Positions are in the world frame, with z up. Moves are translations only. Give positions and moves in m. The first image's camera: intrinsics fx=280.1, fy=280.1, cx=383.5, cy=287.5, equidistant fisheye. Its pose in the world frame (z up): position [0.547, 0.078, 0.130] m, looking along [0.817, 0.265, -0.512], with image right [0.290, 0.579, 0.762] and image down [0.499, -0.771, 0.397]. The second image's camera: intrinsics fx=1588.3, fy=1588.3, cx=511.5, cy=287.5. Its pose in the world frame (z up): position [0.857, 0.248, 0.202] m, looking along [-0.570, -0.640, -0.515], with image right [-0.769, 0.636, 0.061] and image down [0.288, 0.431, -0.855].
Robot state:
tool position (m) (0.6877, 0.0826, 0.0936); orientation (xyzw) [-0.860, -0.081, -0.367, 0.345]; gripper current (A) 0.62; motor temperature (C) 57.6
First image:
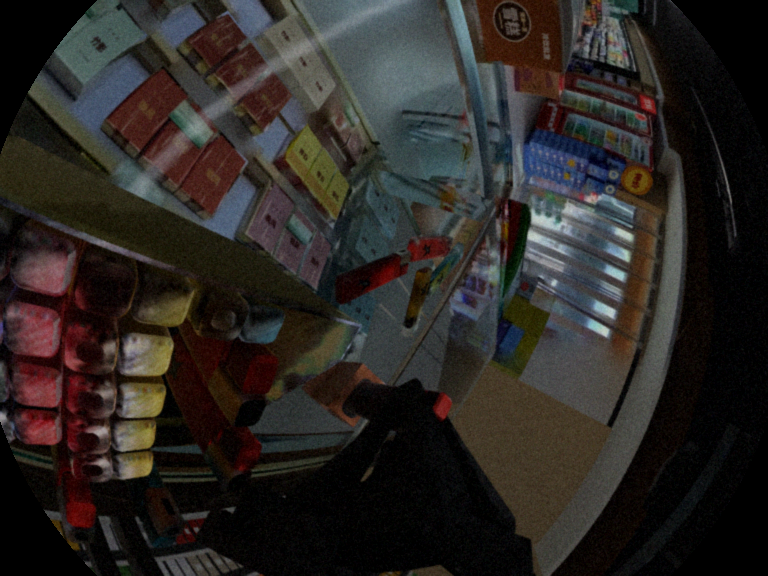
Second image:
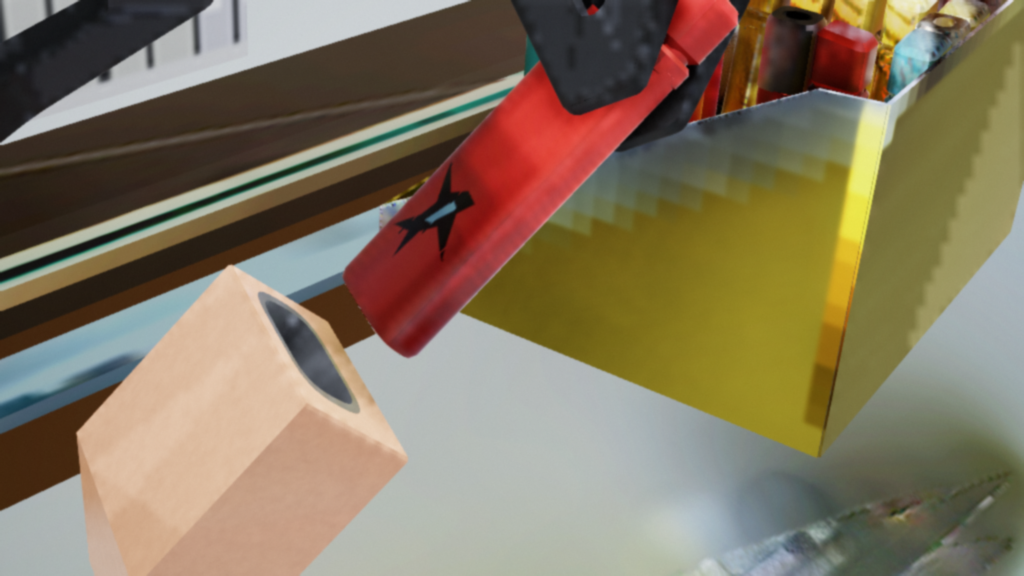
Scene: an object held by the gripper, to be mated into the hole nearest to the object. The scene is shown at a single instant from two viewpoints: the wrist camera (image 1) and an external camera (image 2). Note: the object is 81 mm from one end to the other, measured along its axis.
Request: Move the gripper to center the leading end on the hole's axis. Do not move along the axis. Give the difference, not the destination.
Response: (0.0057, 0.0008, 0.0047)
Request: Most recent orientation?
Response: [-0.860, -0.081, -0.367, 0.345]
